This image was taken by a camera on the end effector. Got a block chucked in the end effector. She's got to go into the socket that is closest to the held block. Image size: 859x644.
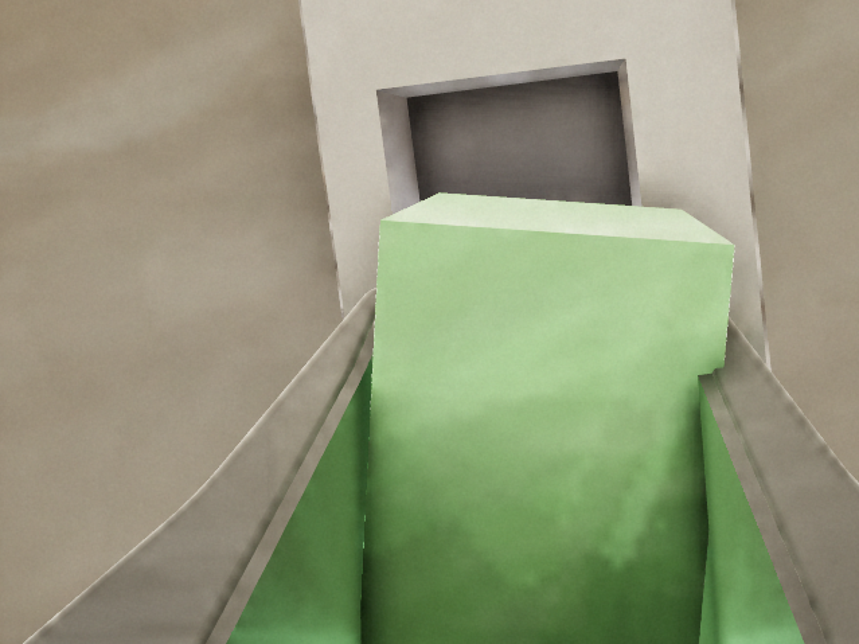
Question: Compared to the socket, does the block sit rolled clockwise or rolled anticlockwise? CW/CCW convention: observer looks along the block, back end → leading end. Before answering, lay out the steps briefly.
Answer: Across its leading end, its midline runs from (428,369) to (667,387)
Matched to the socket, that would run from (429,390) to (667,365)
So it's rolled about 11° clockwise
=> clockwise
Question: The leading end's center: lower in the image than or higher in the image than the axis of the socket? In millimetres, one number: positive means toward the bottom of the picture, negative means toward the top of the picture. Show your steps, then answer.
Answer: Leading end at (547,378), socket at (521,256)
Gap along the axis ≈ 3.5 mm
Pushed straight in, it lands at (548,371)
Its miss has a component of 114.9 px toward the bottom of the picture
Scale that way ≈ 8.91 px/mm
Offset = 114.9 / 8.91 = 12.9 mm
=> 12.9
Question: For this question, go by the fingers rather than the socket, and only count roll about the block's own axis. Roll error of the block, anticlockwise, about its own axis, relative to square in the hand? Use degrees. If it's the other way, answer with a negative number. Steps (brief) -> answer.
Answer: Across its leading end, its midline runs from (428,369) to (667,387)
Square in the fingers, that would run from (428,381) to (667,374)
So it's rolled about 6° clockwise
=> -6
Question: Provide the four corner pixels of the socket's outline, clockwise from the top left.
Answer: (375,89), (625,58), (664,419), (422,444)
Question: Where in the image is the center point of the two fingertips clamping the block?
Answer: (524,307)
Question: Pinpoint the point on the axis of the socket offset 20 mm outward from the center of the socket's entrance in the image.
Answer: (511,279)
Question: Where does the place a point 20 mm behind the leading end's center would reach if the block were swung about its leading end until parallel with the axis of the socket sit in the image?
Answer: (542,426)
